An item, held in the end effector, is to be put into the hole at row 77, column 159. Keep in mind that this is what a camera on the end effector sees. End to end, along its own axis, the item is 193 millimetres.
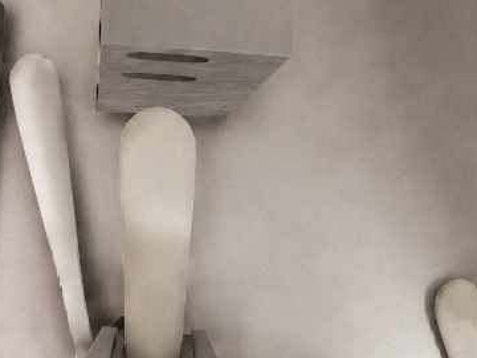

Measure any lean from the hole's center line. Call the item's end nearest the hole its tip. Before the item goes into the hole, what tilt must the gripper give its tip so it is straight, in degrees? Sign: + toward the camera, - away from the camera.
-3.4°

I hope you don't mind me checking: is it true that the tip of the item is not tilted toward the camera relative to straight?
No

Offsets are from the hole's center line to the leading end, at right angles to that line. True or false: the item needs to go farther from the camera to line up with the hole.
True
